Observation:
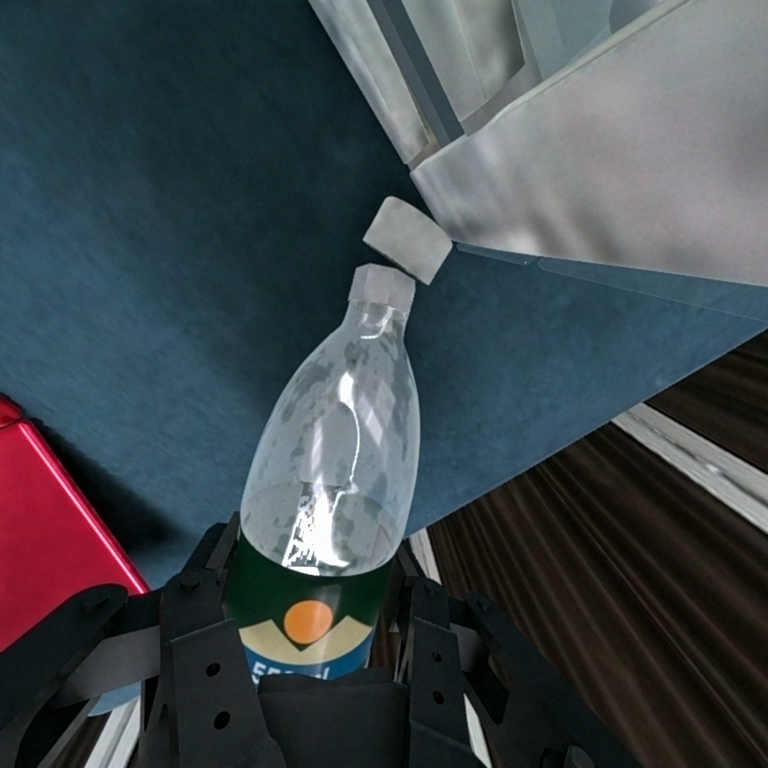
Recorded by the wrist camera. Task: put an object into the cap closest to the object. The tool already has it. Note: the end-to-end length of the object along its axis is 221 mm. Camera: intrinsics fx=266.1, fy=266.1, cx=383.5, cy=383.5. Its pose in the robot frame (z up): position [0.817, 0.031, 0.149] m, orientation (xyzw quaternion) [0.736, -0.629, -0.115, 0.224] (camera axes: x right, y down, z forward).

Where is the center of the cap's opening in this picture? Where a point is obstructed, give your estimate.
[396, 263]
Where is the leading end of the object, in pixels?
[386, 279]
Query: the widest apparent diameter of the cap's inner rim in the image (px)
69
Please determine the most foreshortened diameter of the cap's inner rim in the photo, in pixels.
2
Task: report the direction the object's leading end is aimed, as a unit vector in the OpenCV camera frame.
[0.25, -0.97, -0.02]
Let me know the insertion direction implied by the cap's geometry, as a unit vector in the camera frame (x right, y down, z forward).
[0.53, -0.77, -0.34]
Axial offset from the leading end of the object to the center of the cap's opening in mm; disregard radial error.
7.2 mm
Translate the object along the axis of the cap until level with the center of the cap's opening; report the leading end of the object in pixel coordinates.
[396, 263]
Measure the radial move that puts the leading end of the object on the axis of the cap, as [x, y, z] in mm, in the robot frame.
[0.0, -0.1, 0.2]
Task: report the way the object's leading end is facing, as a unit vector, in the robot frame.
[0.90, -0.14, -0.41]
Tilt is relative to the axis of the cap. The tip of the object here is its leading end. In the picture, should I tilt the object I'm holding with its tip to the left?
No
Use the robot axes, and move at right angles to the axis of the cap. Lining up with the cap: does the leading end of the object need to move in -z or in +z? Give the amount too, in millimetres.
Unclear from this view: probably between 9.0 mm -z and 2.0 mm +z. I'd look again from closer, or from another side.
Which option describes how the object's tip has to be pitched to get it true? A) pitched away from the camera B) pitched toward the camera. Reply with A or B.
B
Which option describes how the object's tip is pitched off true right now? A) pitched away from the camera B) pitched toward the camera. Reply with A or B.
A
